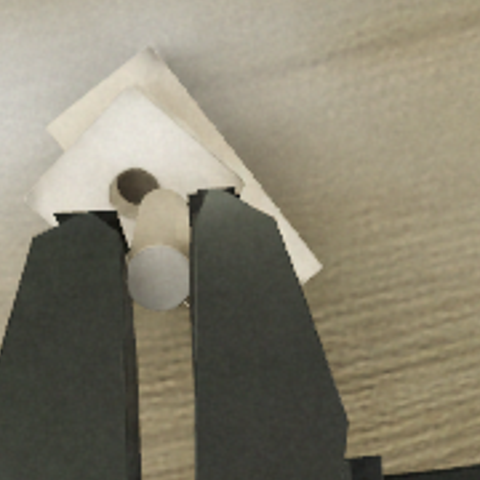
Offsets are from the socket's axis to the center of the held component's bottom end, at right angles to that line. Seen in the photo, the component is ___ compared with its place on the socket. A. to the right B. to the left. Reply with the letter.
A
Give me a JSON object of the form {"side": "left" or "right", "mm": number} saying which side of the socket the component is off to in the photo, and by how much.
{"side": "right", "mm": 5.3}
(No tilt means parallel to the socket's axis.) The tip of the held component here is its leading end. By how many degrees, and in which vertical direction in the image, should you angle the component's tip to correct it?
2° down
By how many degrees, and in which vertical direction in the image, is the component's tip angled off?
2° up
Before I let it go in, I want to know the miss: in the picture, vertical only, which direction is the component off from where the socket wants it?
Down
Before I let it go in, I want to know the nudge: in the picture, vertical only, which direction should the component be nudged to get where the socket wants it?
Up
